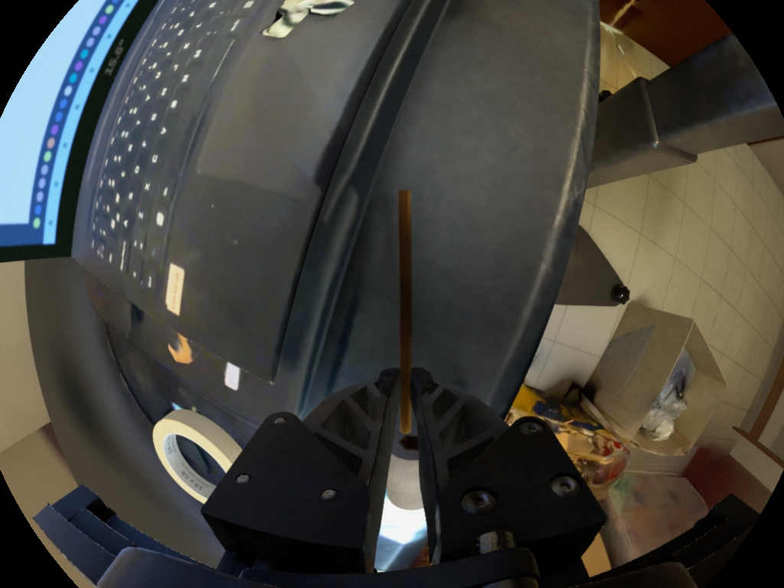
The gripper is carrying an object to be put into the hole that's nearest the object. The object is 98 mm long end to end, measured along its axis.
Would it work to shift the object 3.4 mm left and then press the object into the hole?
No. That move goes the wrong way. Move the object 3.4 mm right. Then push it straight in.
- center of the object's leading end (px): (405, 431)
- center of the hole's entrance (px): (413, 442)
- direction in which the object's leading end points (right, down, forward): [0.02, 0.98, 0.17]
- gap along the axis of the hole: 8.1 mm
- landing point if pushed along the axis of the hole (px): (405, 445)
